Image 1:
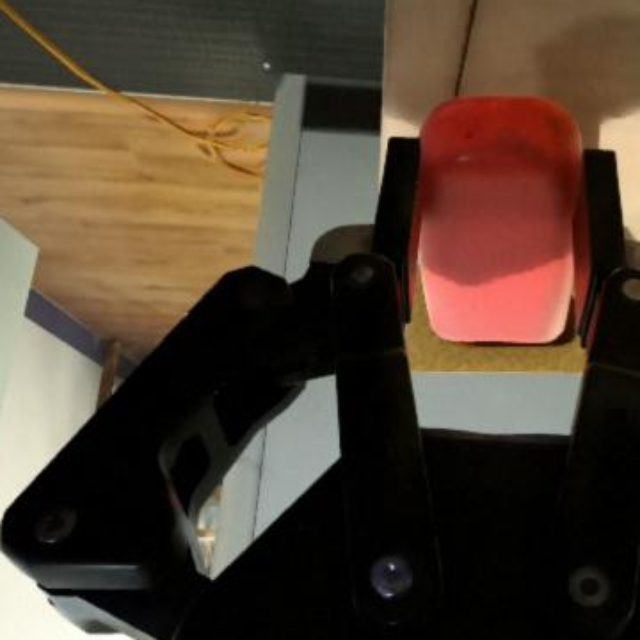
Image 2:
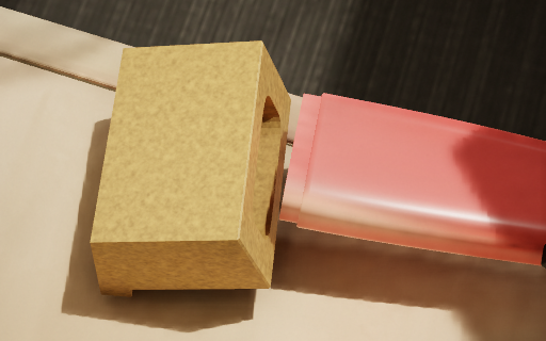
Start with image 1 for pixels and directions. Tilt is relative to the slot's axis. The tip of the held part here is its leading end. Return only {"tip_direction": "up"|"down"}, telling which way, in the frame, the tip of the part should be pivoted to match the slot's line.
{"tip_direction": "up"}

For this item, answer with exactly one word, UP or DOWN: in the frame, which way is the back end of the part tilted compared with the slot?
UP

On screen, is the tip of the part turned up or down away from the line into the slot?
down

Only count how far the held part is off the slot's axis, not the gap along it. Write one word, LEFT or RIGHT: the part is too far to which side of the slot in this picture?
LEFT

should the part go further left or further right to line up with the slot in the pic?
further right

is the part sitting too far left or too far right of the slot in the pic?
too far left

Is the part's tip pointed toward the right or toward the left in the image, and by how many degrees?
Toward the left, 3.9°

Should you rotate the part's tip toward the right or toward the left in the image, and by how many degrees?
Toward the right, 3.9°
